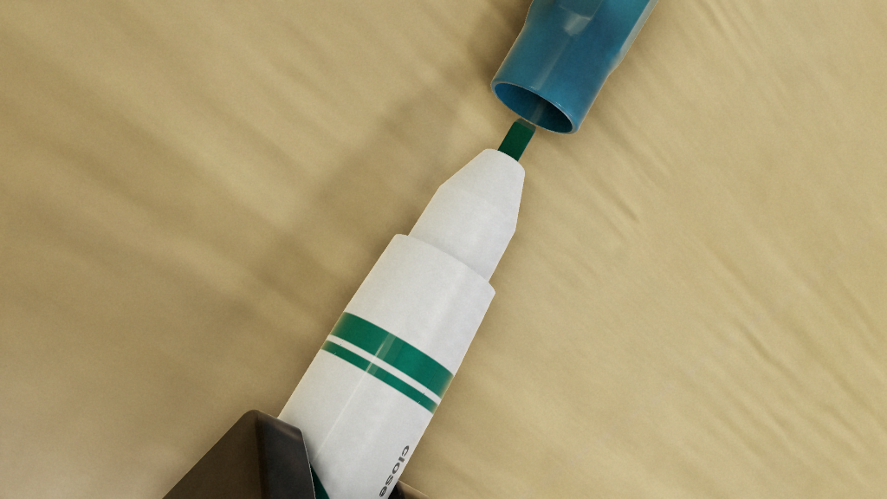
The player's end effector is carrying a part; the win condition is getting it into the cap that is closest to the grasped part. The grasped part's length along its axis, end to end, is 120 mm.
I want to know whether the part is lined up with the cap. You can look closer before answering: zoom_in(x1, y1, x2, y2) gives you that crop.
zoom_in(400, 40, 660, 300)
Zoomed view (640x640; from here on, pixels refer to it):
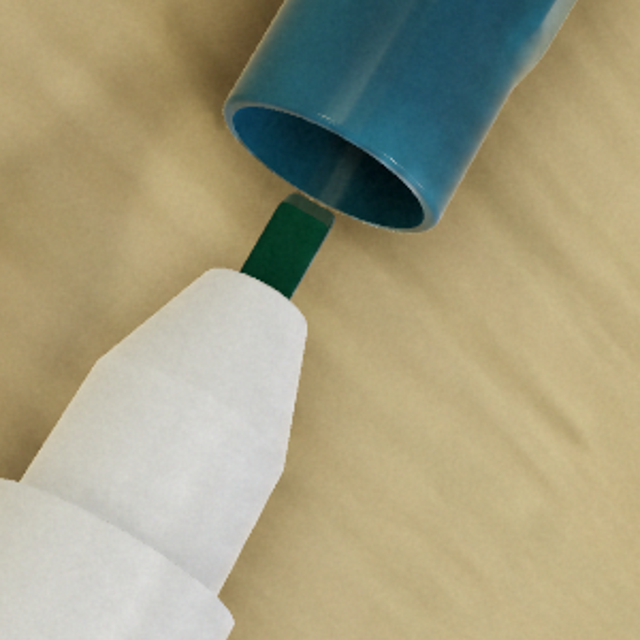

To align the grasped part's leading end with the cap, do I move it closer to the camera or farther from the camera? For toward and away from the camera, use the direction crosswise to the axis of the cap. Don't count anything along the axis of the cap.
farther

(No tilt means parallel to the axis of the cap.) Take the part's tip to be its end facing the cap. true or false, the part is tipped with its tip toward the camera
false

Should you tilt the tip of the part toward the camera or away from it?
toward

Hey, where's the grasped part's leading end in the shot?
[318, 195]

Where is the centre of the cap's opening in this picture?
[327, 168]

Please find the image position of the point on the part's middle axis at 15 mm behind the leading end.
[191, 414]

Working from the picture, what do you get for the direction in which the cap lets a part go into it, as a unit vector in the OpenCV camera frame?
[0.49, -0.86, 0.13]

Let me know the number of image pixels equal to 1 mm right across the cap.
16.7

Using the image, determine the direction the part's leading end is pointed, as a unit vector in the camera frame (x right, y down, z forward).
[0.49, -0.85, 0.20]

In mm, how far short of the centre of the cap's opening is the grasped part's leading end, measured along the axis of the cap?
3.4 mm

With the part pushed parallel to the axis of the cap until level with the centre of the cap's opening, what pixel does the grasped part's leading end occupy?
[347, 145]

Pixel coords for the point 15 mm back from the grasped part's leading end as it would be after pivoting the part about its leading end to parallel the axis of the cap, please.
[190, 418]
